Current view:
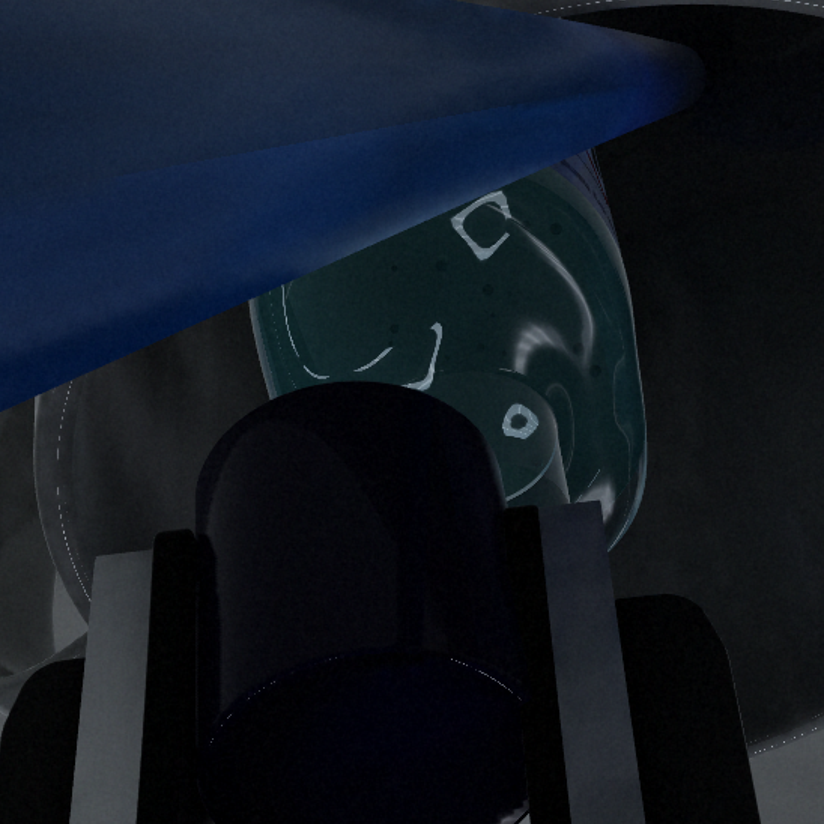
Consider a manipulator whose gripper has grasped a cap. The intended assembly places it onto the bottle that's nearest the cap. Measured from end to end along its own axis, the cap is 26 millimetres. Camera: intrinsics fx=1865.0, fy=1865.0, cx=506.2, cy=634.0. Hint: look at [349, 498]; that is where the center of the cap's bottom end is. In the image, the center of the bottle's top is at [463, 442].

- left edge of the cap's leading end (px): [197, 518]
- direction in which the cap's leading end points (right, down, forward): [-0.13, -0.72, 0.68]

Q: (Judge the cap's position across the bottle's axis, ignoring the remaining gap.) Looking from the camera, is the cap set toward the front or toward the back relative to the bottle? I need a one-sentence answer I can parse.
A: It is set toward the front.

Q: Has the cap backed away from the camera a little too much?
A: No

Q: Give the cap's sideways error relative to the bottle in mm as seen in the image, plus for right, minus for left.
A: -9.2 mm

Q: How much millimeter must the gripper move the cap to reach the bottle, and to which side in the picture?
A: 9.2 mm to the right
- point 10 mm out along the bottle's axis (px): [477, 531]
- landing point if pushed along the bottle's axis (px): [338, 385]
